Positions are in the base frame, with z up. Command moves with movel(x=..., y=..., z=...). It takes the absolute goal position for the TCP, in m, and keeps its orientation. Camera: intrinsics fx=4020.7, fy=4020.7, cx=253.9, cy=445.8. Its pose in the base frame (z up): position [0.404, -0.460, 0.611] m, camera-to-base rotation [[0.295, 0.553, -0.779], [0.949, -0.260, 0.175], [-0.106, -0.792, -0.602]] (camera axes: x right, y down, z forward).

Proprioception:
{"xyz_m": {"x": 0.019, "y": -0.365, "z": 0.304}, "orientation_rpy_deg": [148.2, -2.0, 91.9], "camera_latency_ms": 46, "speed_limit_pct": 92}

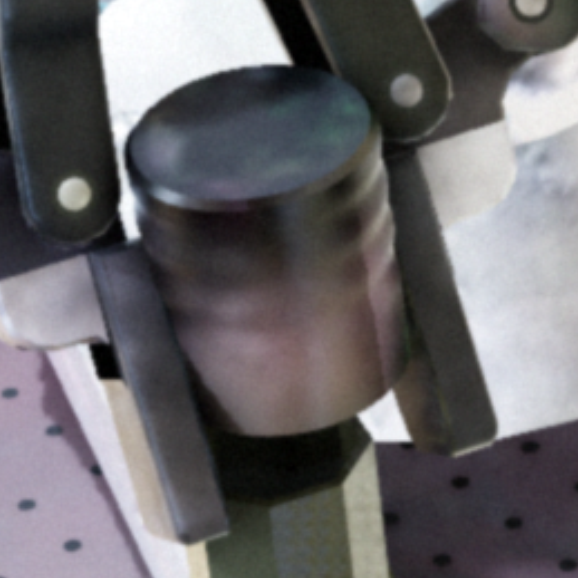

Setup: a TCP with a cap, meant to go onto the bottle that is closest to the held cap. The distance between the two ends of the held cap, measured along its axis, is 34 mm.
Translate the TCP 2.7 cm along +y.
movel(x=0.019, y=-0.338, z=0.304)
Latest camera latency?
46 ms
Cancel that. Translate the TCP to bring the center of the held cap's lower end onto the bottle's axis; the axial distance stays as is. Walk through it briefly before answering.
Now at {"x": 0.019, "y": -0.365, "z": 0.304}
Move by {"x": -0.002, "y": -0.003, "z": 0.000}
x: 0.019 - 0.002 = 0.017
y: -0.365 - 0.003 = -0.368
z: 0.304 + 0.000 = 0.304
So: movel(x=0.017, y=-0.368, z=0.304)
